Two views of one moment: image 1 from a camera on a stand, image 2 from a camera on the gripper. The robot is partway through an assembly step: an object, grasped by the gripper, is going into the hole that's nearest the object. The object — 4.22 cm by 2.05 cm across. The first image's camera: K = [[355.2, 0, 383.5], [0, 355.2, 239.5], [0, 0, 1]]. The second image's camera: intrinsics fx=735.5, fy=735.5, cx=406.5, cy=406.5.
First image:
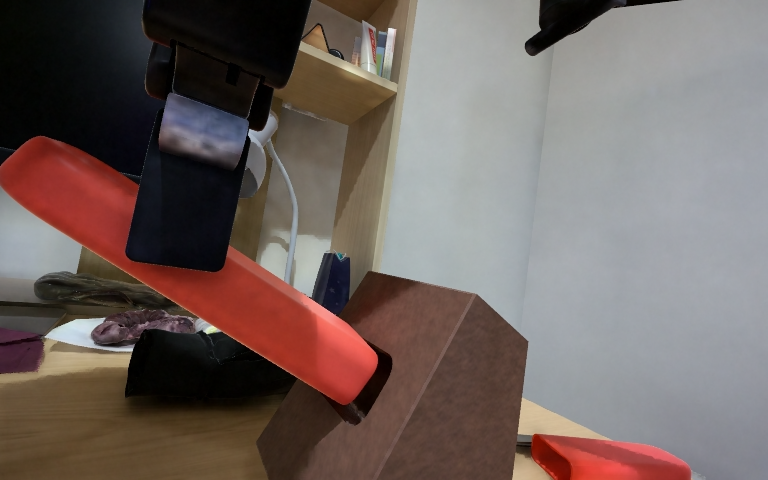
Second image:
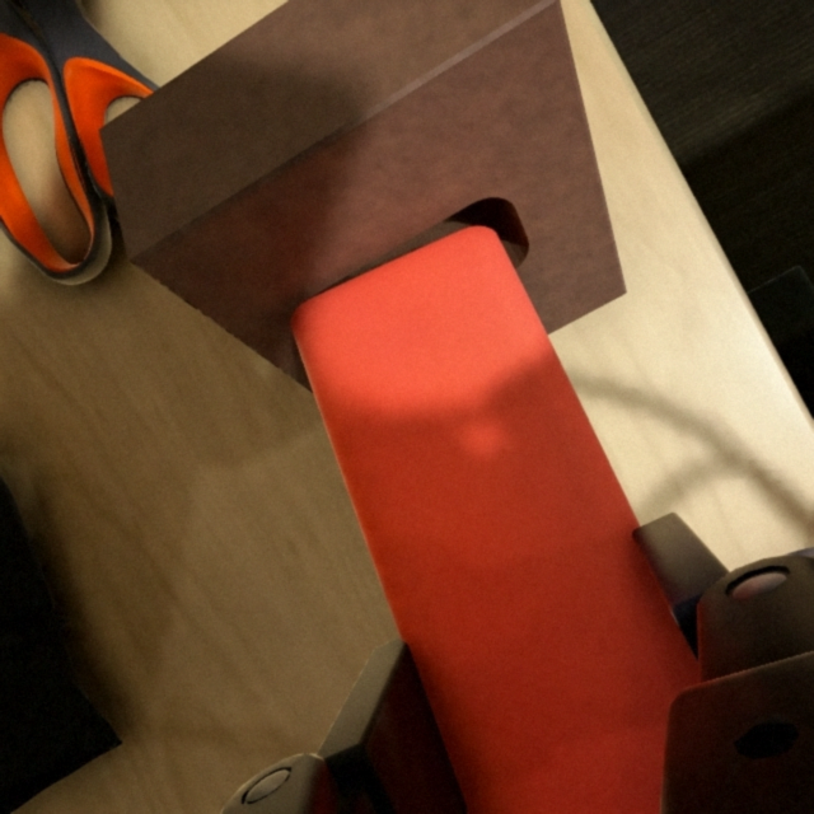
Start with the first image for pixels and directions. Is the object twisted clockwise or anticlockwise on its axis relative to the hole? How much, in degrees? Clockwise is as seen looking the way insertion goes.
Clockwise, 7.5°
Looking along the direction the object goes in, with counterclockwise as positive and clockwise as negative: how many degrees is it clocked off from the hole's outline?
-7.5°
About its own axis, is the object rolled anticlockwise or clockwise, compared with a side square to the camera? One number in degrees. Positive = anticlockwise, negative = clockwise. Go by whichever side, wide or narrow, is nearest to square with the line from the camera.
-10.2
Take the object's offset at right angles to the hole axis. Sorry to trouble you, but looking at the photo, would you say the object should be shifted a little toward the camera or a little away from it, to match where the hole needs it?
toward
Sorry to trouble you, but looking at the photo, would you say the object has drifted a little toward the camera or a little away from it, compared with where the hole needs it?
away
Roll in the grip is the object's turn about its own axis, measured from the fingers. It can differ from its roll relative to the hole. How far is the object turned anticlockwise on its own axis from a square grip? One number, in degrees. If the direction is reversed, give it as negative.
-6.2
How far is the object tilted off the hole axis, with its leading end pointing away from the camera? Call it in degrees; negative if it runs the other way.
-0.8
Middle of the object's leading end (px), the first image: [345, 359]
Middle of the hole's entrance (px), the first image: [348, 370]
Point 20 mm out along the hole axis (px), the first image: [307, 345]
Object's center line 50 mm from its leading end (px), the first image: [234, 288]
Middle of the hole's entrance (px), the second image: [413, 286]
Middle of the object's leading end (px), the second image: [398, 293]
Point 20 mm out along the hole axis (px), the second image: [450, 367]
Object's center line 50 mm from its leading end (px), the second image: [497, 526]
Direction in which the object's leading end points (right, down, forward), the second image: [-0.32, -0.83, 0.46]
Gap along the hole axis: 1.7 mm
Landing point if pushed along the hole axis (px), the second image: [395, 286]
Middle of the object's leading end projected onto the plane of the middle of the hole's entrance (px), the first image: [349, 361]
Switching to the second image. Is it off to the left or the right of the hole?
left
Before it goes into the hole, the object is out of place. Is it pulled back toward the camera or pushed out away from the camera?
Pulled back
